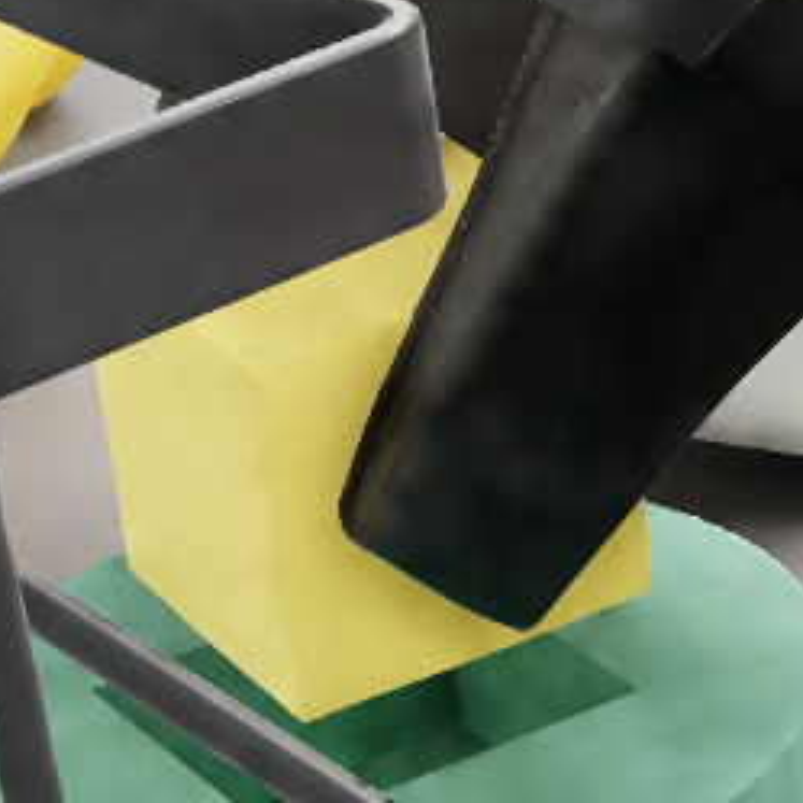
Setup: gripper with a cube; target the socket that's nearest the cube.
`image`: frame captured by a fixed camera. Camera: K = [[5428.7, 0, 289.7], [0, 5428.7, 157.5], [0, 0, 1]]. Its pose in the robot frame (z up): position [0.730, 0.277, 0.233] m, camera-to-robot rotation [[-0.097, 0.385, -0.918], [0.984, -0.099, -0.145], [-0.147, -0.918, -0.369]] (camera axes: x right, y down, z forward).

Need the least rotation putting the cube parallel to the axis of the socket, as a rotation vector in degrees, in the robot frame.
[1, -3, 0]
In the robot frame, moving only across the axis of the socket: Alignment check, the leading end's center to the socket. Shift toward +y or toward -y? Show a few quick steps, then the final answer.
Move to the right ≈ -4.0 mm, along [-0.16, 0.99, 0.00]
Move further from the camera ≈ -4.7 mm, along [-0.99, -0.16, 0.00]
y: -4.0 × 0.99 + -4.7 × -0.16 = -3.2 mm
Final answer: -y
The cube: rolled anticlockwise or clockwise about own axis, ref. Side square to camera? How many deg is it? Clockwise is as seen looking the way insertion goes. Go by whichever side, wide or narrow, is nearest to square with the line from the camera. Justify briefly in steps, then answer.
Across its leading end, its midline runs from (213, 649) to (558, 516)
Square to the camera, that would run from (192, 611) to (584, 553)
So it's rolled about 24° anticlockwise
Final answer: 24° anticlockwise
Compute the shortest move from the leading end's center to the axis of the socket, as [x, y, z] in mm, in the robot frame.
[5.3, -3.2, 0.0]
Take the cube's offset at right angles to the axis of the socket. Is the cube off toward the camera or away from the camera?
away from the camera
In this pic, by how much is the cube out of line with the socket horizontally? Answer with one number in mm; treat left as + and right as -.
-4.0 mm
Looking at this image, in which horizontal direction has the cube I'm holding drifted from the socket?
To the right.
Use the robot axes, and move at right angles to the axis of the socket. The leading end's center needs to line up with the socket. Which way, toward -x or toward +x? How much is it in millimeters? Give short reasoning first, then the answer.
Move to the right ≈ -4.0 mm, along [-0.16, 0.99, 0.00]
Move further from the camera ≈ -4.7 mm, along [-0.99, -0.16, 0.00]
x: -4.0 × -0.16 + -4.7 × -0.99 = 5.3 mm
Final answer: 5.3 mm +x
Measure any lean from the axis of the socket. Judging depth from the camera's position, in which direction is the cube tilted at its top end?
Toward the camera's position
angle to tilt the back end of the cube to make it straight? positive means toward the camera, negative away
-3°
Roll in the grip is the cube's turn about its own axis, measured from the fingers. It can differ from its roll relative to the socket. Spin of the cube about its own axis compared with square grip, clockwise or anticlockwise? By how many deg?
4° clockwise
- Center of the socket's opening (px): (359, 689)
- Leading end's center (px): (388, 582)
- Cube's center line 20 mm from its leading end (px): (358, 381)
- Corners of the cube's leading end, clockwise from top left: (127, 573), (464, 446), (657, 591), (304, 729)
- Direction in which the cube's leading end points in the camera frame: [0.13, 0.90, 0.42]
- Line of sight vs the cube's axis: 60°
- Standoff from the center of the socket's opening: 7.5 mm
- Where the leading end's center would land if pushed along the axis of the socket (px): (400, 658)
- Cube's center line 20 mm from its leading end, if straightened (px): (355, 375)
